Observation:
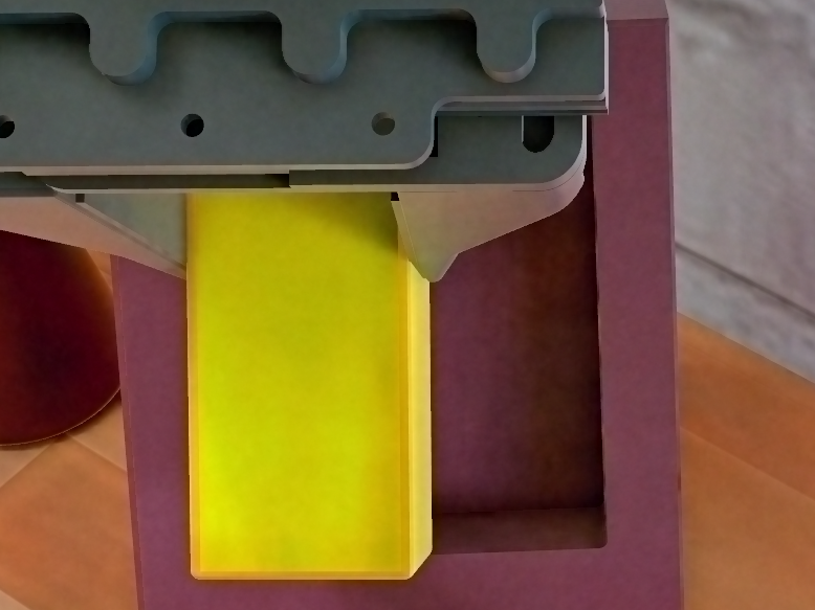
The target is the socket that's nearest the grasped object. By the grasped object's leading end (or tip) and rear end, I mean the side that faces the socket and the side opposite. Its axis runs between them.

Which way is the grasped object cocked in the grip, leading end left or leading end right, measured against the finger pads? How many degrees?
0°
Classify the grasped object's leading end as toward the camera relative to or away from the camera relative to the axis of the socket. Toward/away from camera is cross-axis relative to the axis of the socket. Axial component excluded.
Toward
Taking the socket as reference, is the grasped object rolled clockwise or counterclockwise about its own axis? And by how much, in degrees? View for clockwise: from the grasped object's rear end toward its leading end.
Clockwise, 1°
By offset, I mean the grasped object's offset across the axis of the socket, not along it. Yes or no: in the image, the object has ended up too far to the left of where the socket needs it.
Yes
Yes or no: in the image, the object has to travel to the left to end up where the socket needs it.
No
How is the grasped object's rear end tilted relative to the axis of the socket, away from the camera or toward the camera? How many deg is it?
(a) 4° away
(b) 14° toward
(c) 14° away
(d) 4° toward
b
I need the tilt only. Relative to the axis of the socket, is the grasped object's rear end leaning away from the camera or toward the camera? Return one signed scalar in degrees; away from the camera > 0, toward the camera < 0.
-14
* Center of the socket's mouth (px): (482, 338)
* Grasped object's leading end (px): (325, 336)
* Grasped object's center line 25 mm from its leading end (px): (301, 345)
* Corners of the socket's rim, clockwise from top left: (351, 119), (593, 109), (608, 548), (376, 557)
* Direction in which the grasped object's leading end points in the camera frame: [0.07, -0.05, 1.00]
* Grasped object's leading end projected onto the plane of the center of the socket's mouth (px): (329, 313)
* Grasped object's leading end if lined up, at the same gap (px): (481, 361)
